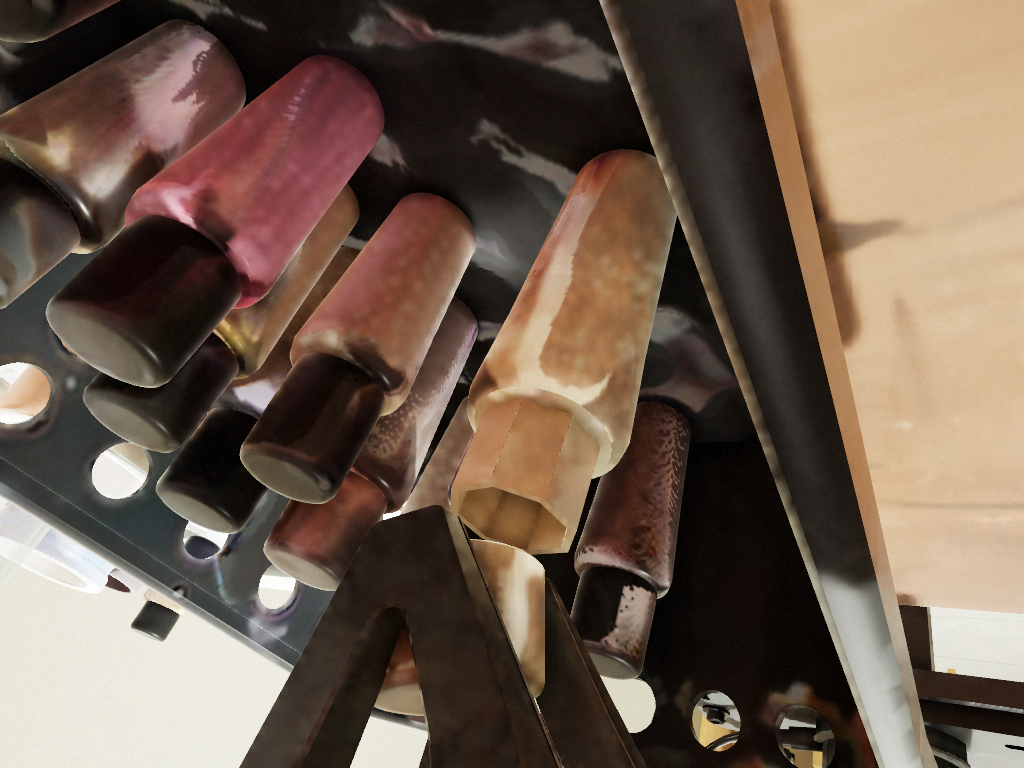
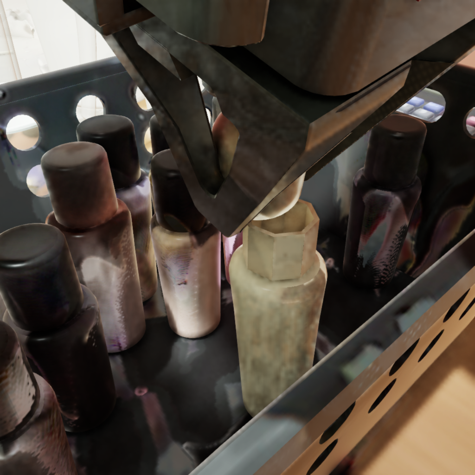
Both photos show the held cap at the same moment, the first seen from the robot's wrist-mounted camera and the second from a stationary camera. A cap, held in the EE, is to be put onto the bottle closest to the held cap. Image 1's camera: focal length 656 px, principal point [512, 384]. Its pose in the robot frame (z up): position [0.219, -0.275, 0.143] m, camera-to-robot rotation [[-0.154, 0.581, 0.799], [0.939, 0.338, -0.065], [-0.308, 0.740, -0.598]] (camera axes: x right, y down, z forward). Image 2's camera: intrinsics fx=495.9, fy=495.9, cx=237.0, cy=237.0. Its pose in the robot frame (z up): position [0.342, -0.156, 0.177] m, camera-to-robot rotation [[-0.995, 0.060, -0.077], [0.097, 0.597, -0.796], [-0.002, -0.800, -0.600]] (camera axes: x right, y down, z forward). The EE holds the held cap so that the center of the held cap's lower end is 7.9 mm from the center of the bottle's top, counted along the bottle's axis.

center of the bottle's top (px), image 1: [510, 520]
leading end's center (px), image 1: [461, 569]
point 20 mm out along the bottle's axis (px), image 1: [468, 639]
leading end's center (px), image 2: [255, 183]
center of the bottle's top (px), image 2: [280, 214]
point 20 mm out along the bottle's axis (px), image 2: [284, 152]
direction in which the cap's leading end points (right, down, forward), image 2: [-0.06, 0.57, 0.82]
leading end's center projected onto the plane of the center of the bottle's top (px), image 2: [254, 206]
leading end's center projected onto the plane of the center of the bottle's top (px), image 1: [478, 527]

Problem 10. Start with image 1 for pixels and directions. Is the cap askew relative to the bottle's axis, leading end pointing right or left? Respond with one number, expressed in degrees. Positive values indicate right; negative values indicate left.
-18.2

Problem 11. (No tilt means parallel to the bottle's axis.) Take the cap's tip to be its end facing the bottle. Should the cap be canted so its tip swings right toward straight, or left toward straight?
Right

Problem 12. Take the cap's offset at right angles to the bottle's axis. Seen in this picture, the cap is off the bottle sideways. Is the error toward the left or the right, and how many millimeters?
Toward the left, 5 mm

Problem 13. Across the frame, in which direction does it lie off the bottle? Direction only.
left

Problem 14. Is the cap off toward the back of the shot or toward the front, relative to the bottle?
Toward the back

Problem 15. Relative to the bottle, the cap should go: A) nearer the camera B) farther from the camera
A
